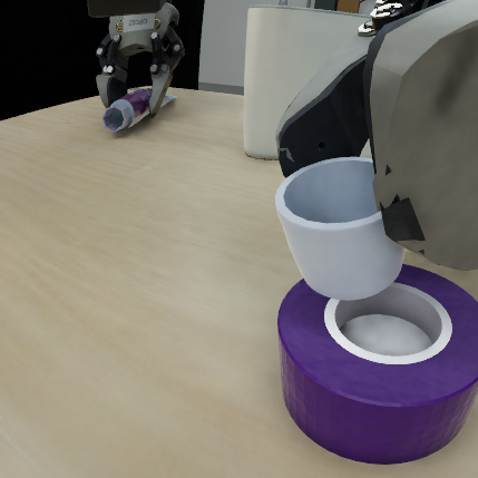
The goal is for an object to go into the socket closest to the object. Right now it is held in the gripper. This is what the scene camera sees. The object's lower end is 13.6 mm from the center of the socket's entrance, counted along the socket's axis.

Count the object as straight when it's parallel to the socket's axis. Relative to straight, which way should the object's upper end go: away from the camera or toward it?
Its upper end should go away from the camera.

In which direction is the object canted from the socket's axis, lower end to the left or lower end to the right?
right

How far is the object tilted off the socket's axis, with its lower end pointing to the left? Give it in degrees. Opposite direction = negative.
-10

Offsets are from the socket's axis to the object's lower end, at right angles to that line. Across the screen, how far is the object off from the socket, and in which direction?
11 mm to the left
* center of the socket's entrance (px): (388, 317)
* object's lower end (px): (352, 265)
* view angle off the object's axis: 48°
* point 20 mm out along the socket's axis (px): (399, 253)
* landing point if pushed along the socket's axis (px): (348, 308)
